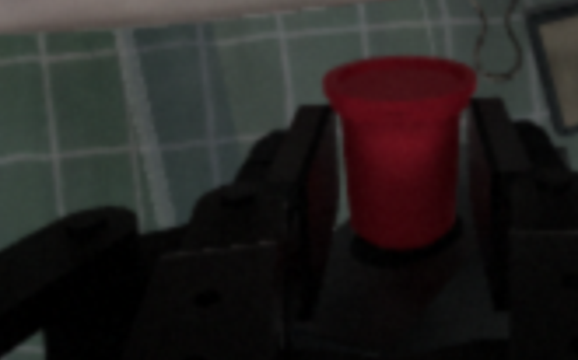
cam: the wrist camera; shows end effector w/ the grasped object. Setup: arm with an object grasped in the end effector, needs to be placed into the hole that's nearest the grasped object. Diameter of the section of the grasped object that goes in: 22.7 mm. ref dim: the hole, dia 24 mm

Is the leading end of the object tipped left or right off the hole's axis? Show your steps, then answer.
Leading end at (402, 226)
30 mm back along its center line: (400, 77)
If it were straight, that would be at (374, 78)
The difference has a component of 24.9 px right
At about 5.16 px/mm, that's 24.9 / 5.16 = 4.8 mm
Its tail end leans asin(4.8 / 30) = 9° that way, so its leading end points left
=> Left
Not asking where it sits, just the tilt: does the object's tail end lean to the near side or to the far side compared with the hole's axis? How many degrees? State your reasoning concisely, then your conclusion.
If it were straight, the object would be seen about 65° from end-on
It's seen about 62° from end-on
Its tail end leans 65 - 62 = 3° to the near side, so its leading end points to the far side
=> 3 degrees to the near side
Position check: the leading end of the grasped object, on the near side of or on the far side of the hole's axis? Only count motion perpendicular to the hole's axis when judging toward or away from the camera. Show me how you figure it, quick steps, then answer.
Leading end at (402, 226), hole at (406, 235)
Gap along the axis ≈ 5.2 mm
Pushed straight in, it lands at (407, 251)
Its miss has a component of 16.4 px to the near side
Scale that way ≈ 2.4 px/mm
Offset = 16.4 / 2.4 = 6.8 mm
=> Near side
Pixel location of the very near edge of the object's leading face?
(407, 253)
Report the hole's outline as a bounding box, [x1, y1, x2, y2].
[349, 207, 463, 267]
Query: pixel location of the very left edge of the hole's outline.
(349, 248)
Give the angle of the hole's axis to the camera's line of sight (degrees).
64
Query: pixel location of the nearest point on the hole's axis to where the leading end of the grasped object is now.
(402, 210)
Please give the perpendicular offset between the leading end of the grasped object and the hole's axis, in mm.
6.8
